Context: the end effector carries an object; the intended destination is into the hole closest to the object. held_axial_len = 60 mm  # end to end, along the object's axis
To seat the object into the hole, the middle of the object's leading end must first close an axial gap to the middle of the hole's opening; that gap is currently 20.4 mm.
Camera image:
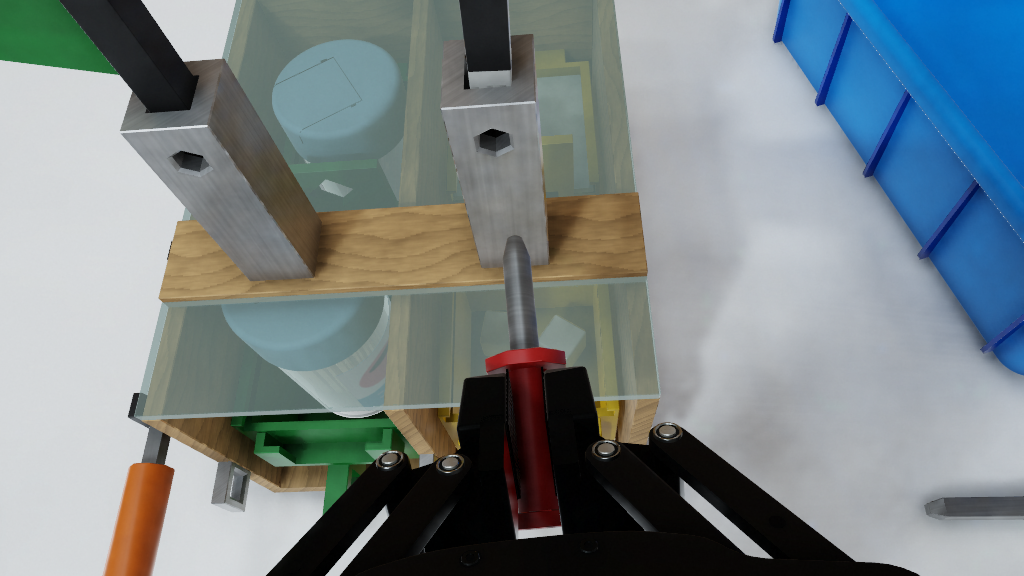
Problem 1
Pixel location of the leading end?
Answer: x=514, y=237

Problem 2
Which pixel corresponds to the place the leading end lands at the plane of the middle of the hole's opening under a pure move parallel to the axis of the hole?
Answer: x=512, y=162

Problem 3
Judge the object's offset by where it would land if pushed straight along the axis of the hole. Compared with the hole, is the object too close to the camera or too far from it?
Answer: Too far

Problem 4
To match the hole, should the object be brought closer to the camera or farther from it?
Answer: Closer

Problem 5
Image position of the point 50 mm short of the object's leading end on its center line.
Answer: x=536, y=473

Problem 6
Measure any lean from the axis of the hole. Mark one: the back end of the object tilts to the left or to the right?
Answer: right

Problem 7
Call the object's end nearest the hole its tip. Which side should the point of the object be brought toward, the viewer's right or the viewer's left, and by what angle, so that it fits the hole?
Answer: The viewer's right, 4.1°

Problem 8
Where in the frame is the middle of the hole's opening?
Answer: x=494, y=142

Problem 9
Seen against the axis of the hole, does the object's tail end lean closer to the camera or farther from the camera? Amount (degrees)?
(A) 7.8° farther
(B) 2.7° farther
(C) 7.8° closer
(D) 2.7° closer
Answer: A

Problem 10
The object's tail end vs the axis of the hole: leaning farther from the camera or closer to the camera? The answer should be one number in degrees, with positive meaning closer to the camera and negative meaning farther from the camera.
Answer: -7.8

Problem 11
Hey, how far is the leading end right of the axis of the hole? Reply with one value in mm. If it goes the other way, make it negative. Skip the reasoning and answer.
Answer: 4.2

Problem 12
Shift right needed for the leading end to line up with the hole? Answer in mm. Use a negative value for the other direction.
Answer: -4.2

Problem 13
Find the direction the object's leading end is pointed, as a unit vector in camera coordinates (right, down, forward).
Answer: [-0.08, -0.94, 0.34]
